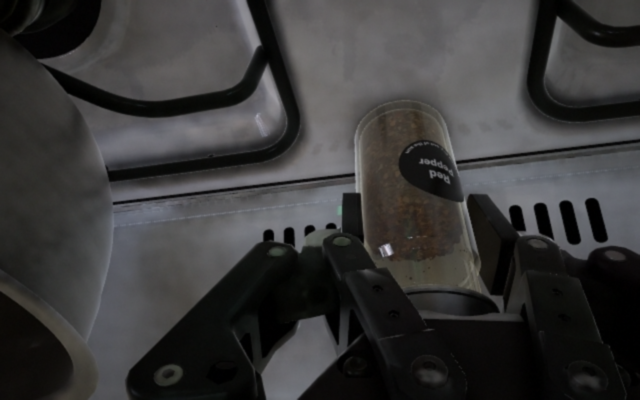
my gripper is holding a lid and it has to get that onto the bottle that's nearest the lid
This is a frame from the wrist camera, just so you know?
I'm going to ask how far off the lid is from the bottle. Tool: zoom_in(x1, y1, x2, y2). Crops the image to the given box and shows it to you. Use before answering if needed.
zoom_in(300, 140, 560, 400)
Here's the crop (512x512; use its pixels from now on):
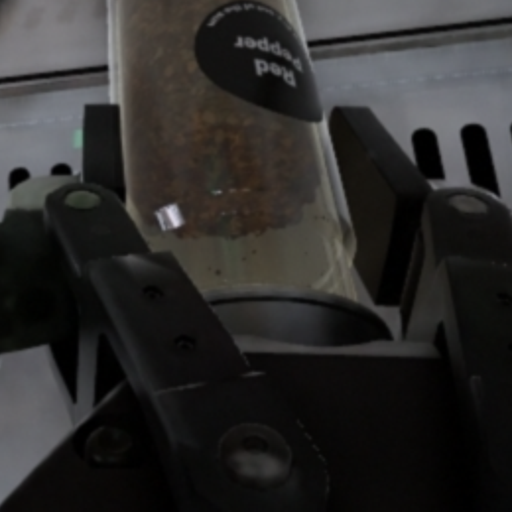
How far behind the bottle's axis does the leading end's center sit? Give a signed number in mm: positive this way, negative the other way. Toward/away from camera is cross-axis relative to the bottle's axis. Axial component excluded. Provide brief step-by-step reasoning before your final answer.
Leading end at (246, 353), bottle at (243, 339)
Gap along the axis ≈ 3.5 mm
Pushed straight on, it lands at (244, 334)
Its miss has a component of 4.9 px toward the viewer
Scale that way ≈ 2.77 px/mm
Offset = 4.9 / 2.77 = 1.8 mm
Answer: -1.8
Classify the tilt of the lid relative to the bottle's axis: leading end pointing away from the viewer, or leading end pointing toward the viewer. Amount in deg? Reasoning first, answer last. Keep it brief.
If it were straight, the lid would be seen about 64° from end-on
It's seen about 64° from end-on
Its back end leans 64 - 64 = 0°
Answer: 0°
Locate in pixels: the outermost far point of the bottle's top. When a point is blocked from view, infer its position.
(250, 387)
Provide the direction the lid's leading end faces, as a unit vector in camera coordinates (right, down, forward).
[0.04, -0.75, 0.66]
